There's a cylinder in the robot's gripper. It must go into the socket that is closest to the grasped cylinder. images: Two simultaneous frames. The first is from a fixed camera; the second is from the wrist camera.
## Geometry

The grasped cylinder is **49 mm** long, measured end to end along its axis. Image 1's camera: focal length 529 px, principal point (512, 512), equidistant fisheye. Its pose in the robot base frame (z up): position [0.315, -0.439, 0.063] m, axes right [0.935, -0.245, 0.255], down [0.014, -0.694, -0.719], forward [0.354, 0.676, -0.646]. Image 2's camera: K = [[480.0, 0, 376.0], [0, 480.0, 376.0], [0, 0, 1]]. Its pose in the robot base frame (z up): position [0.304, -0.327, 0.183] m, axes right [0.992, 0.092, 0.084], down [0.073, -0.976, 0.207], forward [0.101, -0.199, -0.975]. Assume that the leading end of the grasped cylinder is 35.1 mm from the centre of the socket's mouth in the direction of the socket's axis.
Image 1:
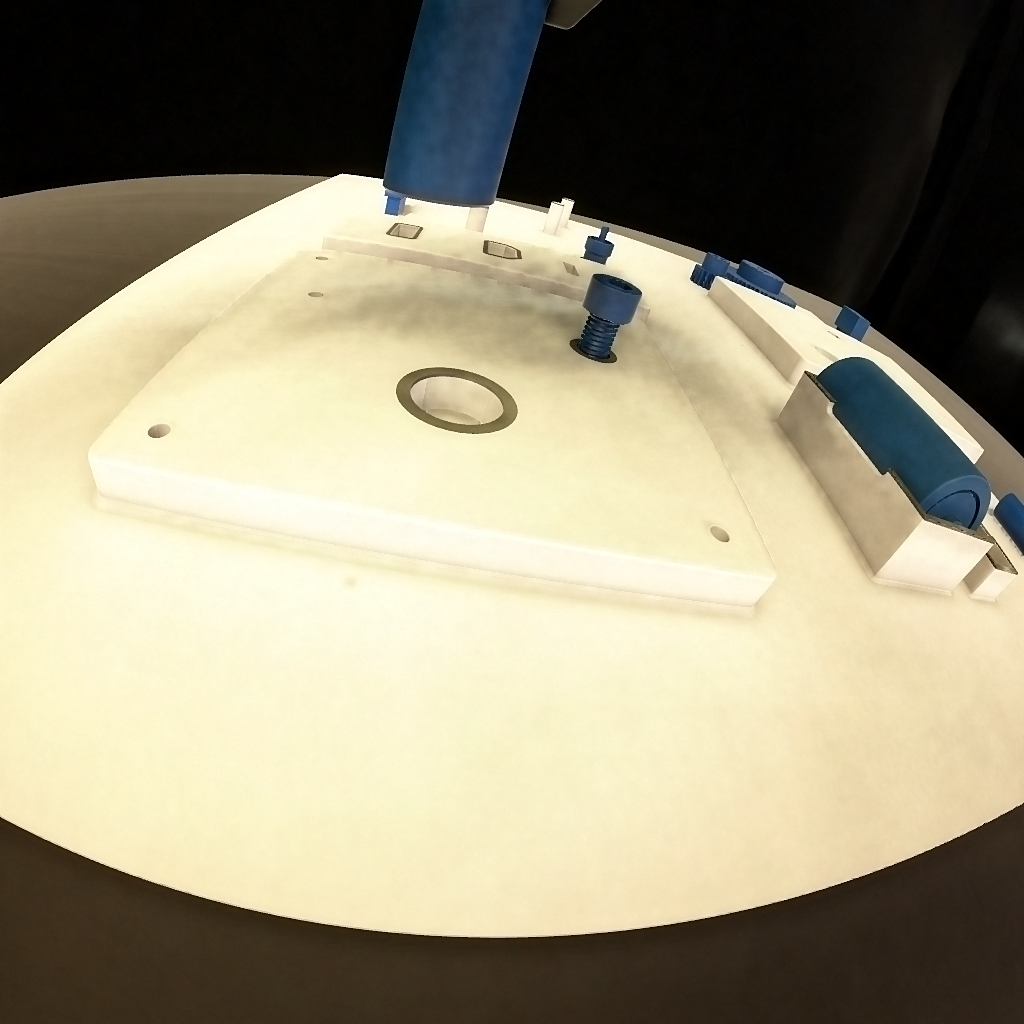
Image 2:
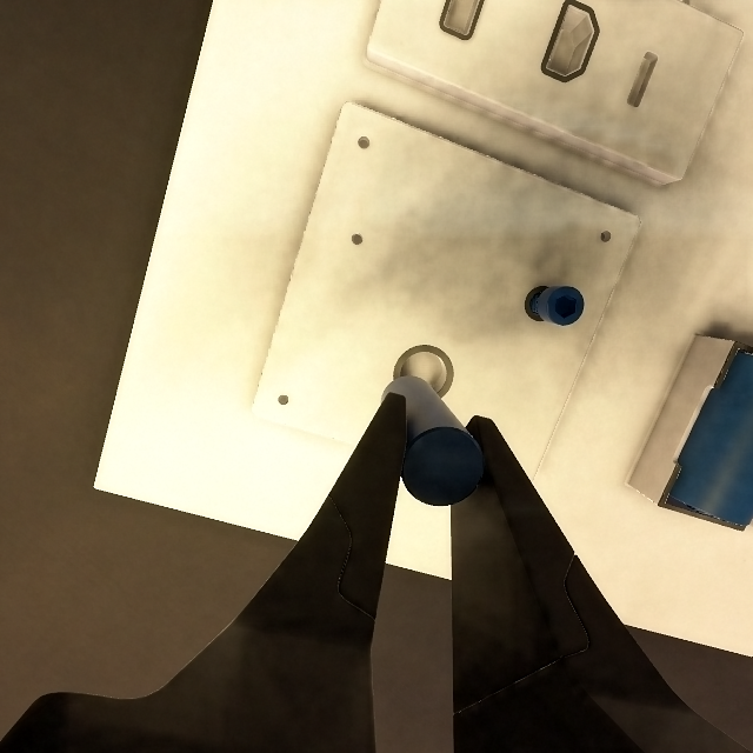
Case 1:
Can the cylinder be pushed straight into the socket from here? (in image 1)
No. Shift the cylinder 10.2 mm right and 4.0 mm away from the camera. Then slide it straight in.
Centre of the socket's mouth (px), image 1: (457, 397)
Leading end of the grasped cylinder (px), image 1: (438, 195)
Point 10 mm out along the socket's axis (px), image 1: (469, 348)
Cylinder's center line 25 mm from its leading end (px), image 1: (477, 31)
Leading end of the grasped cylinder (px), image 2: (408, 402)
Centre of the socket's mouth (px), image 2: (423, 375)
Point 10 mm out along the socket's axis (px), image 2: (428, 381)
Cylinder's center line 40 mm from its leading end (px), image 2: (434, 451)
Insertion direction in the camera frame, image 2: [-0.08, -0.21, 0.97]
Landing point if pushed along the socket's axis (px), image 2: (393, 377)
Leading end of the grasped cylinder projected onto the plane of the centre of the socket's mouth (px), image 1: (398, 397)
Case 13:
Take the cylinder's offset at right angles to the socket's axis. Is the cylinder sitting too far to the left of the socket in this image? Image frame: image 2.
Yes
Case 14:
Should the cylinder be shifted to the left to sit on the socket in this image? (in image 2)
No
